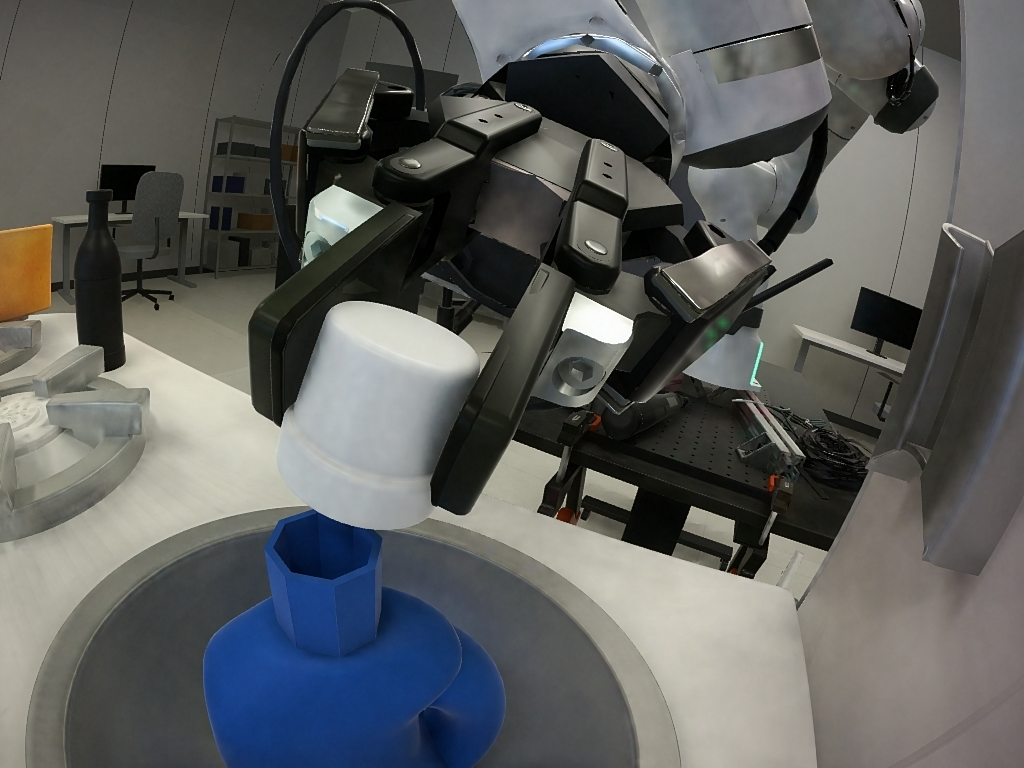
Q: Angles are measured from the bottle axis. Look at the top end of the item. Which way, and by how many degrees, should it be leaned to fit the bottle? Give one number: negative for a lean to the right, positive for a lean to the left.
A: +13°
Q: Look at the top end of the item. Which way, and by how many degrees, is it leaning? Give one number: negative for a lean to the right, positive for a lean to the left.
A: -13°
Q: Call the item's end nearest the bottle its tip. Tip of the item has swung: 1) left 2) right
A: 1
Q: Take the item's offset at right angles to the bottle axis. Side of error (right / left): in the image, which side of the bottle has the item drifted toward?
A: Right
